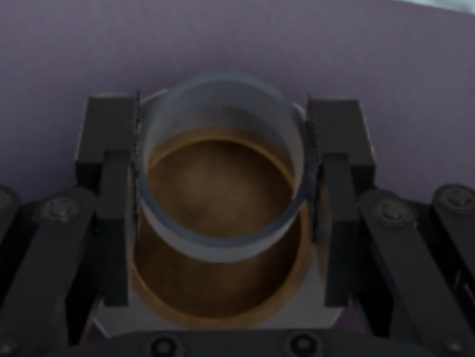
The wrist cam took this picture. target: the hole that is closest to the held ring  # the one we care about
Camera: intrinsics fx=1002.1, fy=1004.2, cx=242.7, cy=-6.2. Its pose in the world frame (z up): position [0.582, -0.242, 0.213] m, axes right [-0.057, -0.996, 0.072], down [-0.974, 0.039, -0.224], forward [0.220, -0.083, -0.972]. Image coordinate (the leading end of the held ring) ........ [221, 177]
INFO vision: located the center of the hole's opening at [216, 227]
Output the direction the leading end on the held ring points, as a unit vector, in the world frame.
[-0.19, -0.01, -0.98]

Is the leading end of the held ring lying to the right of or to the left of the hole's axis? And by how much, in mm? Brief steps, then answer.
Leading end at [221, 177], hole at [216, 227]
Gap along the axis ≈ 5.1 mm
Pushed straight in, it lands at [219, 178]
Its miss has a component of 2.5 px right
Scale that way ≈ 5.52 px/mm
Offset = 2.5 / 5.52 = 0.5 mm
Answer: 0.5 mm right

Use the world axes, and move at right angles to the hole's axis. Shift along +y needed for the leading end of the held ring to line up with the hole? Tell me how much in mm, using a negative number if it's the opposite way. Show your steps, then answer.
Move right ≈ -0.5 mm, along [-0.06, -1.00, 0.00]
Move toward the bottom of the picture ≈ 8.7 mm, along [-1.00, 0.06, 0.00]
y: -0.5 × -1.0 + 8.7 × 0.06 = 1.0 mm
Answer: 1.0

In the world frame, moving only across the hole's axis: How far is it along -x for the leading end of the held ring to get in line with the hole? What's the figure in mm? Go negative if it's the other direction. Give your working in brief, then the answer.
Move right ≈ -0.5 mm, along [-0.06, -1.00, 0.00]
Move toward the bottom of the picture ≈ 8.7 mm, along [-1.00, 0.06, 0.00]
x: -0.5 × -0.06 + 8.7 × -1.0 = -8.7 mm
Answer: 8.7

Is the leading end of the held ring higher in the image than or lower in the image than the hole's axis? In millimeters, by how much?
8.7 mm higher

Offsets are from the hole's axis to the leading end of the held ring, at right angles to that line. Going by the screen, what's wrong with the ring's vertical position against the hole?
It's high

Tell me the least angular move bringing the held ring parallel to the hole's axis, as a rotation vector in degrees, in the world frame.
[0, -11, 0]

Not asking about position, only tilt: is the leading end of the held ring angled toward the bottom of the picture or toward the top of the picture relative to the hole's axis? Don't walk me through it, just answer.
Down

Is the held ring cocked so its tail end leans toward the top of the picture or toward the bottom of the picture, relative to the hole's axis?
Up

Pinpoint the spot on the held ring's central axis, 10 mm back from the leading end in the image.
[223, 163]

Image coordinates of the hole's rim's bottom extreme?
[216, 323]

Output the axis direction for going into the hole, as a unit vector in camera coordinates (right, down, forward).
[-0.07, 0.22, 0.97]

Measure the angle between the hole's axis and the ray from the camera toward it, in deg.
3

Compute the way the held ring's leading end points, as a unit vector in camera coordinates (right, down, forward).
[-0.05, 0.40, 0.91]
